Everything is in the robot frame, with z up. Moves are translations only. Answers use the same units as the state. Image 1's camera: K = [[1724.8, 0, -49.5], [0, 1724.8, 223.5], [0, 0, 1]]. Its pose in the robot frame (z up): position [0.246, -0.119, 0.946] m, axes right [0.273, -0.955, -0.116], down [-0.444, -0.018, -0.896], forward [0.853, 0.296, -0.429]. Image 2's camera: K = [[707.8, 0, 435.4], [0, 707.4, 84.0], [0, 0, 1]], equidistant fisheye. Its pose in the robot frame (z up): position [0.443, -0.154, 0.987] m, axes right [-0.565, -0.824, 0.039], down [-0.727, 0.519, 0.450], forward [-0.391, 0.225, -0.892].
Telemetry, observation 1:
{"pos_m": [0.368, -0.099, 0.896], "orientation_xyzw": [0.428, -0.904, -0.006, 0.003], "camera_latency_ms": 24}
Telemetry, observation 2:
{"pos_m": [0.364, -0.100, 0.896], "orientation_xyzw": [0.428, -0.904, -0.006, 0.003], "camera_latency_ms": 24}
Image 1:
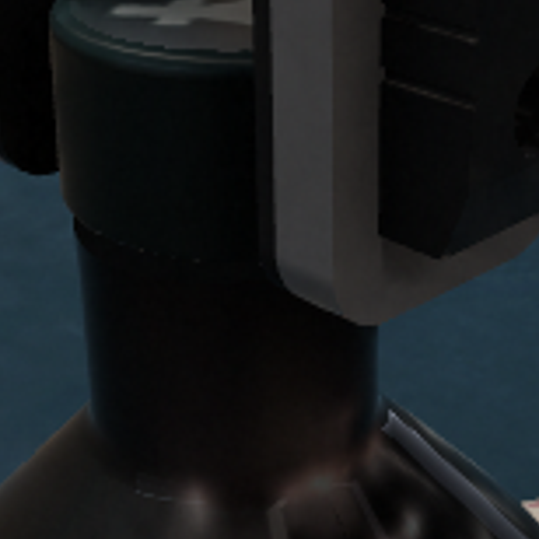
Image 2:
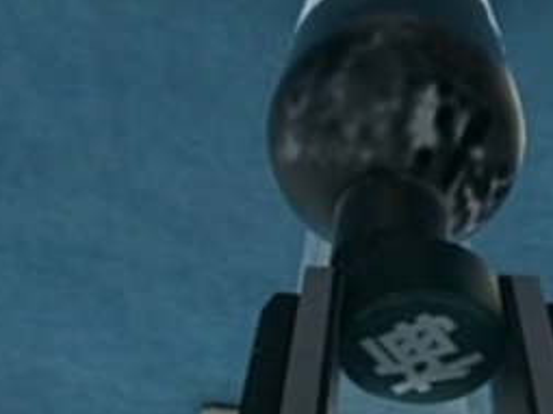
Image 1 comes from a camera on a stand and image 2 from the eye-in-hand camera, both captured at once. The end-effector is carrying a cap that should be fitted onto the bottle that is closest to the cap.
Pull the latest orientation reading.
[0.428, -0.904, -0.006, 0.003]
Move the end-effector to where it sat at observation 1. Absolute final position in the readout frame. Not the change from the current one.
[0.368, -0.099, 0.896]
